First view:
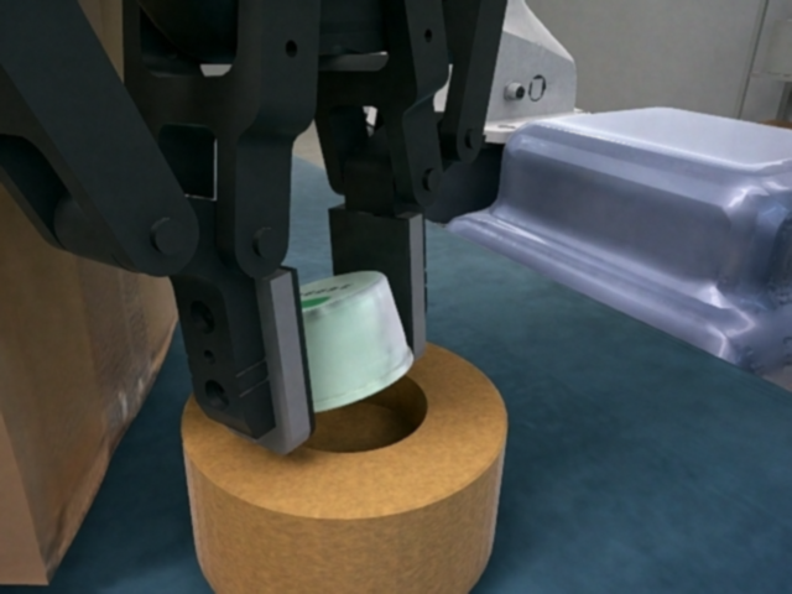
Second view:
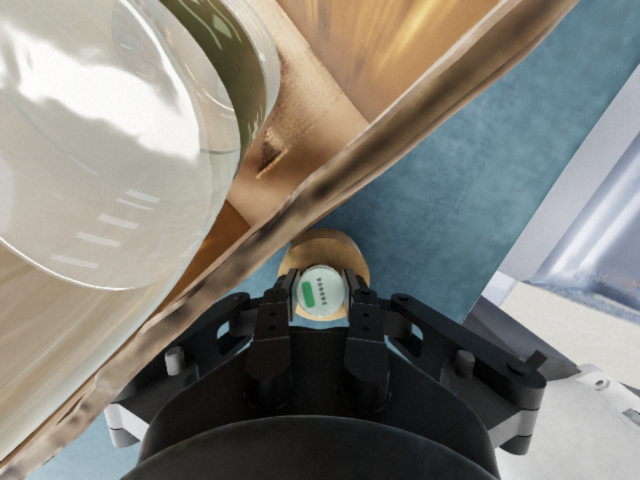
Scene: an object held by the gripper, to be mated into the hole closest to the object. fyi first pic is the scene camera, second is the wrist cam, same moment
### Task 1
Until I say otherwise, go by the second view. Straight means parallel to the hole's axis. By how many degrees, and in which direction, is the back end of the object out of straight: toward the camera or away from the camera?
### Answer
21°, toward the camera
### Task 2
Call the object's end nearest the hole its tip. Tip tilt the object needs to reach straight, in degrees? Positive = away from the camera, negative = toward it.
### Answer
-21°
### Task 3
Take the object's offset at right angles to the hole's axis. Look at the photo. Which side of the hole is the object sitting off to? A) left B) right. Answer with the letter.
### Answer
A
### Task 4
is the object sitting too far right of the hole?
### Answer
no
